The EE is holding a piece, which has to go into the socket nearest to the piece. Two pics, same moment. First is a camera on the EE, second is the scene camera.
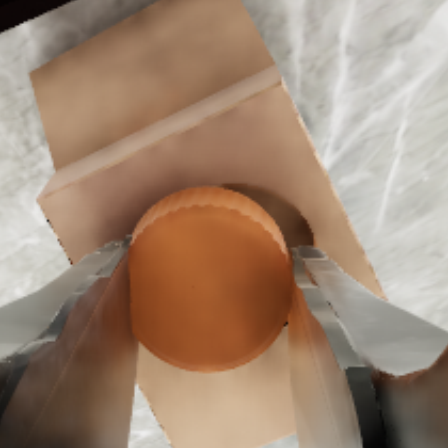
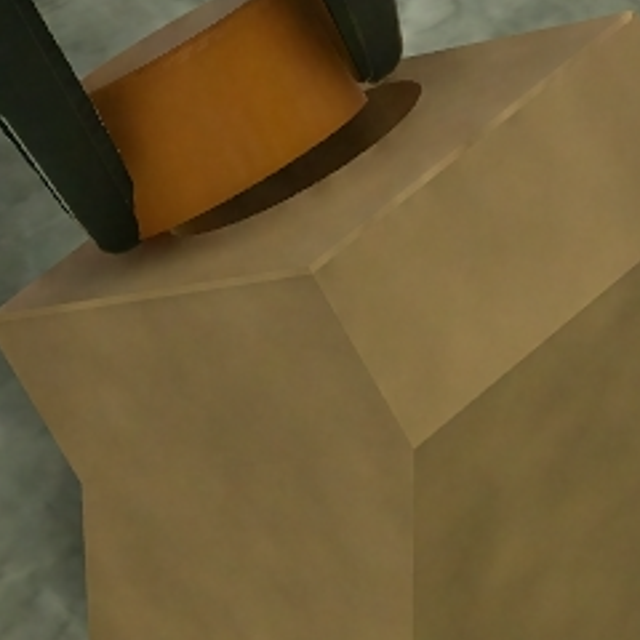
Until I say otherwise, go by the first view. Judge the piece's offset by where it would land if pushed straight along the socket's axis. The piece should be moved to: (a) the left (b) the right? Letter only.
b
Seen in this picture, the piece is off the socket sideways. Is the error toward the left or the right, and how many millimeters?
Toward the left, 4.8 mm
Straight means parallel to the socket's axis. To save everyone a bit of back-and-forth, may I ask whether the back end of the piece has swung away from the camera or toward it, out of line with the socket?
Toward
